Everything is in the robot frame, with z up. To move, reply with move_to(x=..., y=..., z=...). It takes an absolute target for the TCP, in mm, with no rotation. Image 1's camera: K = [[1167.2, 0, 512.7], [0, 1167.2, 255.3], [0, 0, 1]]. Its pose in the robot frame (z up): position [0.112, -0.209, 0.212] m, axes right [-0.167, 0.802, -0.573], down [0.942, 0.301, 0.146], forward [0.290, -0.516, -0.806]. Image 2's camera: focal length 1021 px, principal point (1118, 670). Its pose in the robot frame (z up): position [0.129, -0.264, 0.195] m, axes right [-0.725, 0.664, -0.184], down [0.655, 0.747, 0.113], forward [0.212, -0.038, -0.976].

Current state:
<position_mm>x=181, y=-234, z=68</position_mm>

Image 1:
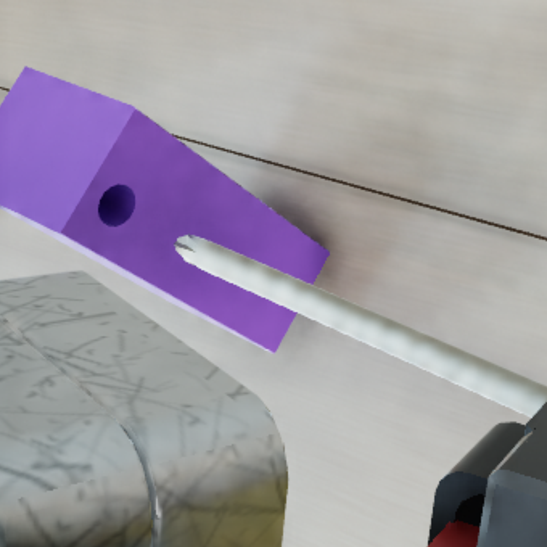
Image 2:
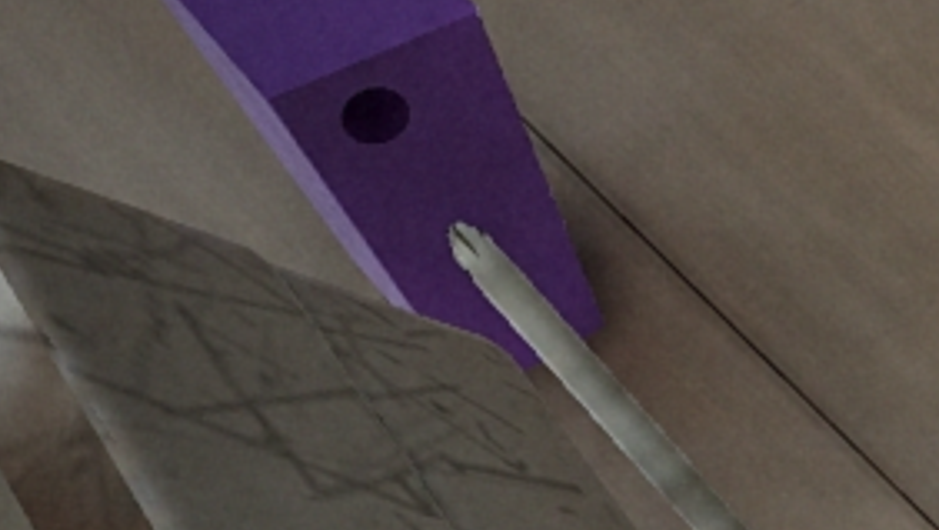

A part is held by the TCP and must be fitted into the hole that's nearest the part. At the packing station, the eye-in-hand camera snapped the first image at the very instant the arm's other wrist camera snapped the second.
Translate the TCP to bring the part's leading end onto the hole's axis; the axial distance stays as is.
move_to(x=179, y=-234, z=69)
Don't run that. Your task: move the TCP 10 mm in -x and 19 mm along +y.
move_to(x=171, y=-215, z=68)
